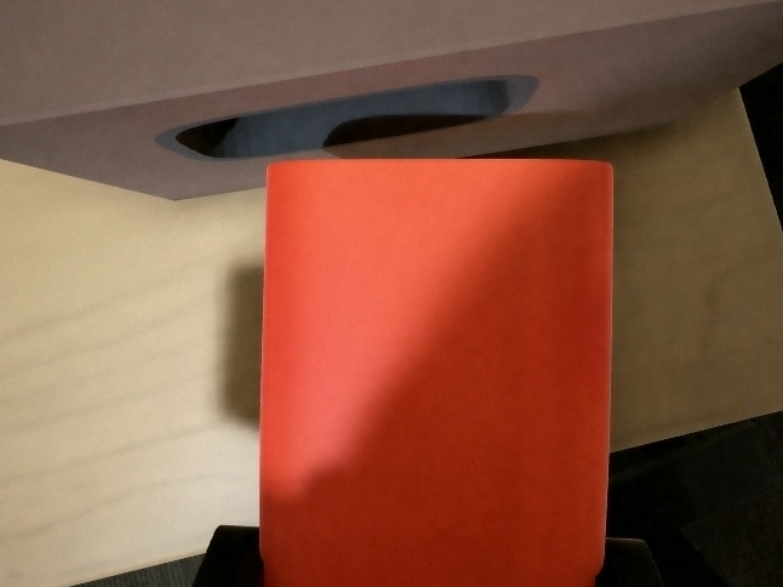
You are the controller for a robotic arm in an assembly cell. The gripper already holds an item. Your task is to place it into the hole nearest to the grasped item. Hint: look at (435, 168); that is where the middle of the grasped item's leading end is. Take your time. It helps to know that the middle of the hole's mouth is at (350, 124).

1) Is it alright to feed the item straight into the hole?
Not yet. Swing the item's rear end 9.1 degrees right, pivoting on its leading end. Shift the item 1.00 cm left and 0.37 cm farther from the camera. Then slide it straight in.
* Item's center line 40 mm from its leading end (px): (431, 494)
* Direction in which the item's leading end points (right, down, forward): [0.02, -1.00, 0.03]
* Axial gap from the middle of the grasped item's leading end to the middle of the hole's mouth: 0.80 cm
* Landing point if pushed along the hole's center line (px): (426, 105)
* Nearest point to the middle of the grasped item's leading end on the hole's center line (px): (358, 184)
